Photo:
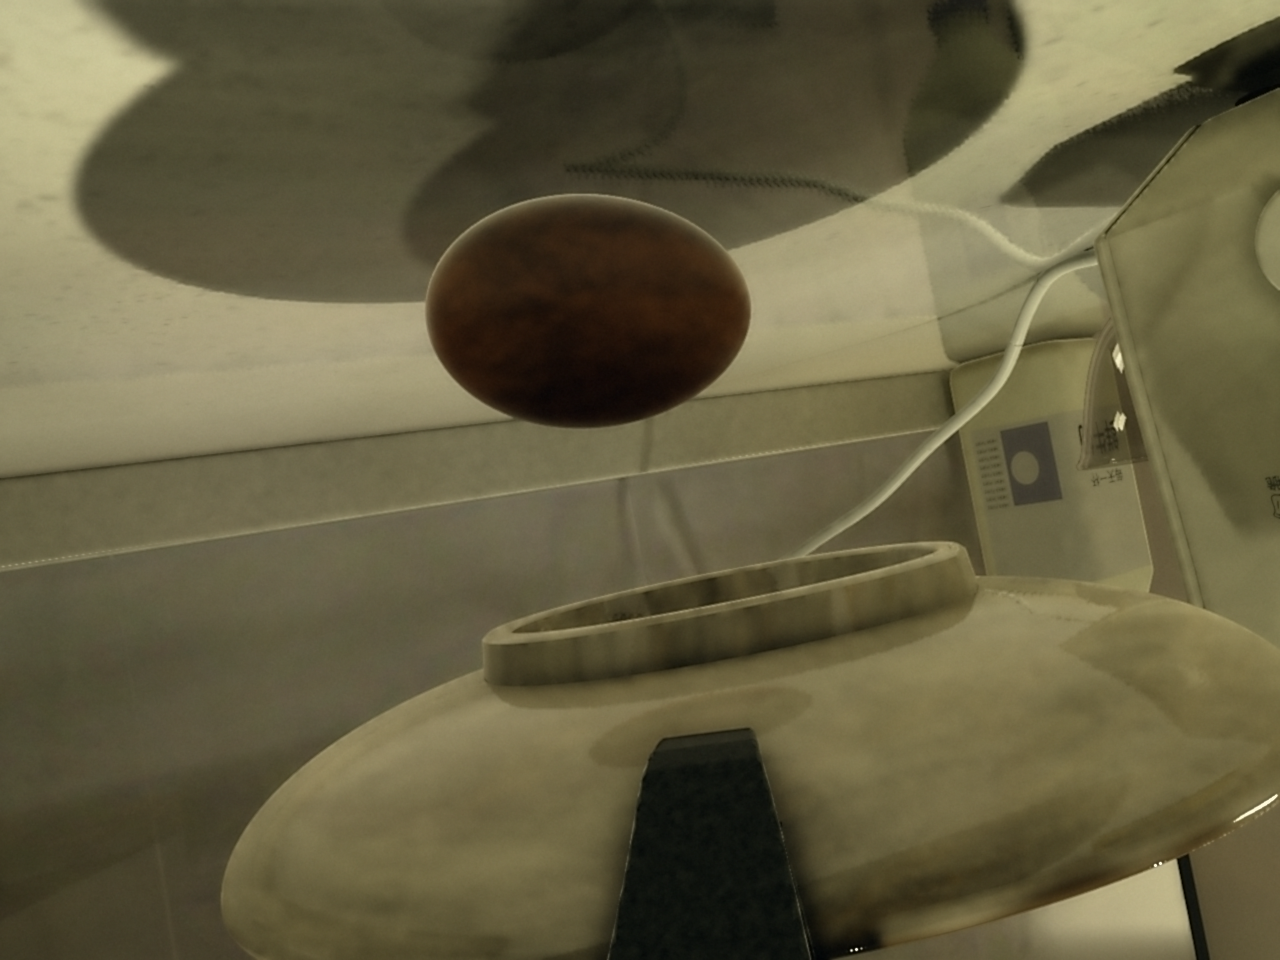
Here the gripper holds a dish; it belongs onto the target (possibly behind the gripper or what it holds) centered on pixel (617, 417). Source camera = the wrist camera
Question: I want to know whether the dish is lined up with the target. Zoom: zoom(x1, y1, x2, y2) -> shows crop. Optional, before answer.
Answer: zoom(390, 220, 1130, 960)
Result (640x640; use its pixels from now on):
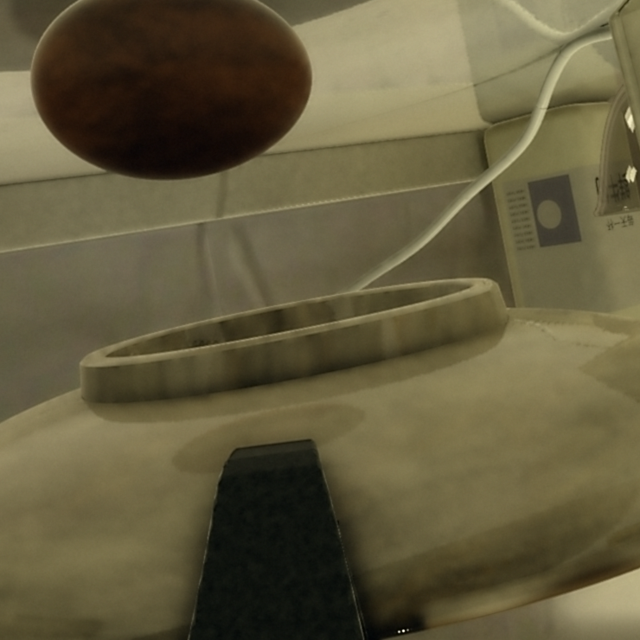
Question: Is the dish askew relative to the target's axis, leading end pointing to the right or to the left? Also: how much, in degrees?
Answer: left, 1°
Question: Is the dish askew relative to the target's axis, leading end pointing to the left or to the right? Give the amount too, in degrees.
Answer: left, 1°
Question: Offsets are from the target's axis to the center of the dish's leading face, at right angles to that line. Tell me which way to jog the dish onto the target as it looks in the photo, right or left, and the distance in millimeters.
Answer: Left, 13 millimeters
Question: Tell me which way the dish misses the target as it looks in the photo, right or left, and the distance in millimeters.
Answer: Right, 13 millimeters
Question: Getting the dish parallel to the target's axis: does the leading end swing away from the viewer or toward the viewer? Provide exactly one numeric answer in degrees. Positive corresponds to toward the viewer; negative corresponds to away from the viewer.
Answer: 0
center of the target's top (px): (197, 170)
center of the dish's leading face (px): (287, 314)
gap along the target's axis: 33 mm
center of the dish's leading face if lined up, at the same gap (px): (225, 325)
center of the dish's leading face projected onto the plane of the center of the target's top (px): (258, 158)
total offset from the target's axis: 13 mm
